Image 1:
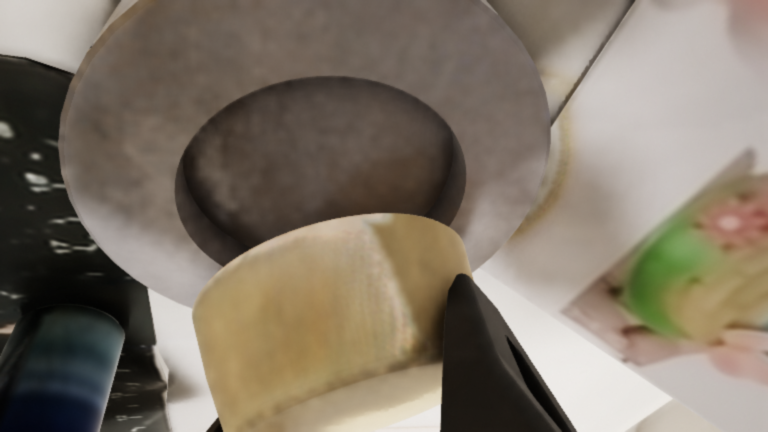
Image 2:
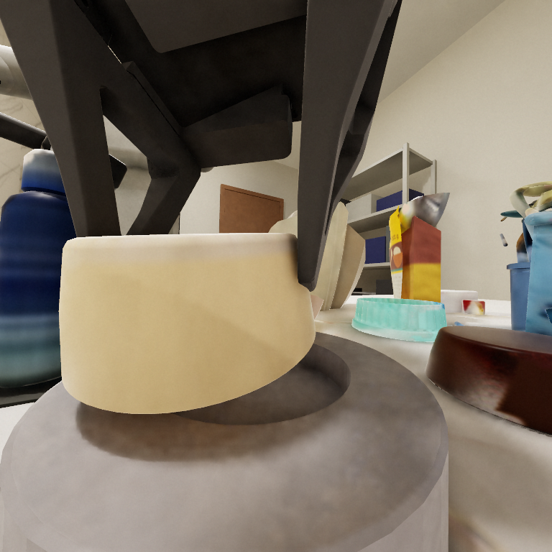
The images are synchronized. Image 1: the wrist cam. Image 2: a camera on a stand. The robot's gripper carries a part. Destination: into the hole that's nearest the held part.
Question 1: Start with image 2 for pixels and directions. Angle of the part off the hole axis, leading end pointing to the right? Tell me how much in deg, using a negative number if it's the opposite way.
5
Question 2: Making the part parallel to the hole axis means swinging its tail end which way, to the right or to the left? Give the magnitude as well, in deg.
5° right
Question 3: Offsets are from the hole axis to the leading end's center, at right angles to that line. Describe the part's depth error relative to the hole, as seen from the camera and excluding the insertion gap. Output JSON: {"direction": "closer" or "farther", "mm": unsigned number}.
{"direction": "closer", "mm": 8}
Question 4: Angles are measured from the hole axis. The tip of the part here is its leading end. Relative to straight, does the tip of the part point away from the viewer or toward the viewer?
away
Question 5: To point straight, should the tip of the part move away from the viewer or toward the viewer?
toward
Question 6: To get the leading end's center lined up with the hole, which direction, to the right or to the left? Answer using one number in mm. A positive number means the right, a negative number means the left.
14
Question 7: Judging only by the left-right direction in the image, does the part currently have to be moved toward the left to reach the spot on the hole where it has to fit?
No
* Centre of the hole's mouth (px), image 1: [328, 205]
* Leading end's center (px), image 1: [337, 293]
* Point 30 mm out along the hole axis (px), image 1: [340, 311]
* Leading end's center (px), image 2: [209, 327]
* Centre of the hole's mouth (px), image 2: [252, 359]
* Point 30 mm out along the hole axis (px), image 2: [254, 277]
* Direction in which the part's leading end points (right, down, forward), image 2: [0.03, 0.98, 0.19]
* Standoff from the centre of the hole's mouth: 14 mm
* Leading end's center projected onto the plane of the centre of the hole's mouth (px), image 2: [208, 371]
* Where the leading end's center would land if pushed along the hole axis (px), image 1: [332, 249]
